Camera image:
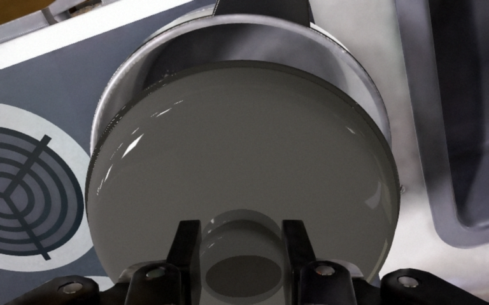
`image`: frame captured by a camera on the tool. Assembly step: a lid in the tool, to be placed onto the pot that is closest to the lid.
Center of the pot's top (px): [241, 169]
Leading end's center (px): [242, 212]
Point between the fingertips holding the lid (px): [241, 246]
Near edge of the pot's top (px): [239, 14]
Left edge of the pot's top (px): [90, 170]
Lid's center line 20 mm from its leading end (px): [242, 243]
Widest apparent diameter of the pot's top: 304 px
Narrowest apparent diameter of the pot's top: 265 px
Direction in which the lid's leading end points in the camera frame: [0.00, -0.41, 0.91]
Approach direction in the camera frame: [-0.01, -0.46, 0.89]
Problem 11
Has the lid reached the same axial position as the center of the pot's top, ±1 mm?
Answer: No
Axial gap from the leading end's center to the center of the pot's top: 16.5 mm
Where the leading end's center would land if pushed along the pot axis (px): [242, 190]
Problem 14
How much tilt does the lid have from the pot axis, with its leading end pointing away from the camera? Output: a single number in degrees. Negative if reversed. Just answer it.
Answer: 3
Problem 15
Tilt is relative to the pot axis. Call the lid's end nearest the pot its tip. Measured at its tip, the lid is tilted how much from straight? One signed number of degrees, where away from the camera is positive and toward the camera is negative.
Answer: +3°
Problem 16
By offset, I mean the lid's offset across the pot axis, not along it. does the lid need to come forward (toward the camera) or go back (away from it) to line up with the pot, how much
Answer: forward, 10.3 mm
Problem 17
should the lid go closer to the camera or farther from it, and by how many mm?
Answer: closer to the camera, 10.3 mm
